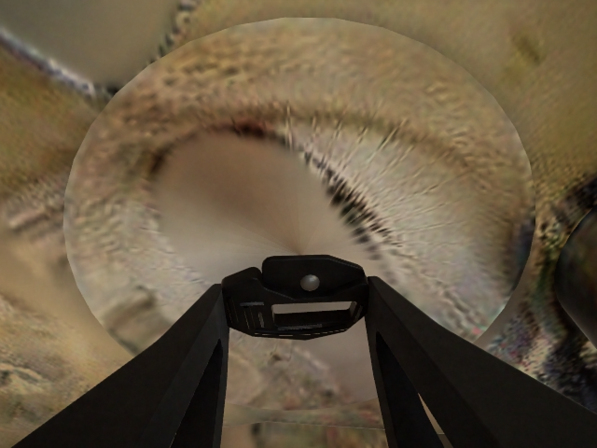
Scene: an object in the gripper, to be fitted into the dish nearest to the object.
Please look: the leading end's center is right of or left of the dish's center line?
Left
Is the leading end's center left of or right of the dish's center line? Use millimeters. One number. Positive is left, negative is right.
+2
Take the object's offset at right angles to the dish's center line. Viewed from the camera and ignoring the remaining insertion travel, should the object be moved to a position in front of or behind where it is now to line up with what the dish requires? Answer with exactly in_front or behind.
behind
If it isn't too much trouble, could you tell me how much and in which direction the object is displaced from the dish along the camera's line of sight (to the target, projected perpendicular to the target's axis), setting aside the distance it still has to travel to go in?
7 mm toward the camera
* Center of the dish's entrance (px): (299, 270)
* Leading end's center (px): (296, 293)
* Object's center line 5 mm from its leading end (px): (297, 305)
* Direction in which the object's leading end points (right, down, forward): [-0.05, -0.54, 0.84]
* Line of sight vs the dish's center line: 39 deg
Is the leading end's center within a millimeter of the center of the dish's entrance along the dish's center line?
No
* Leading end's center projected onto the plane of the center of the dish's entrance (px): (293, 254)
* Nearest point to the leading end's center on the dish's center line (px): (302, 310)
